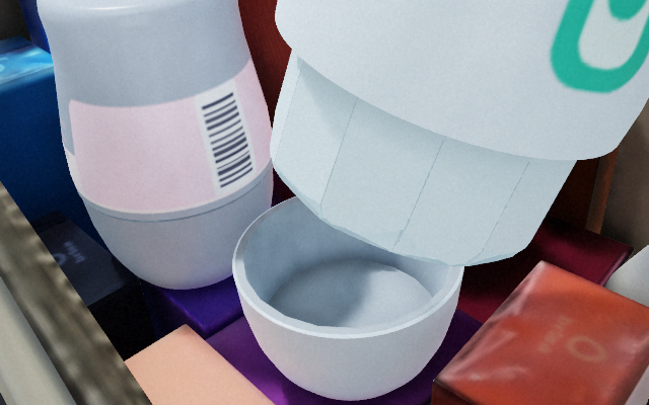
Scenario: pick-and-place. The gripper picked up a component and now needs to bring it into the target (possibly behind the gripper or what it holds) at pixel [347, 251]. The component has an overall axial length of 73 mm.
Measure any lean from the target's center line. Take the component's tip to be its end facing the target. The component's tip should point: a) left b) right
b

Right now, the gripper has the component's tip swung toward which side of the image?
Left

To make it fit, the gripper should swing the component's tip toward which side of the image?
Right

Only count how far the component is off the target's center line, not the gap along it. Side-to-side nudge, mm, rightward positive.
-10.7 mm

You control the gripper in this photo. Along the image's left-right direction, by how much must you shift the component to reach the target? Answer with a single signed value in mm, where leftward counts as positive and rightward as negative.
+10.7 mm

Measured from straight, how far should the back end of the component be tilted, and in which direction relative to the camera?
3°, toward the camera

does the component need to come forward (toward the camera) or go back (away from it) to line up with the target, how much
back, 24.9 mm

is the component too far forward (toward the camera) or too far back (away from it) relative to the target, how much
too far forward, 24.9 mm

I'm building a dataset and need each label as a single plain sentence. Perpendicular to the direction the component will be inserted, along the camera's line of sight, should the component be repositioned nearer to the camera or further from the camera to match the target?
It should be repositioned further from the camera.
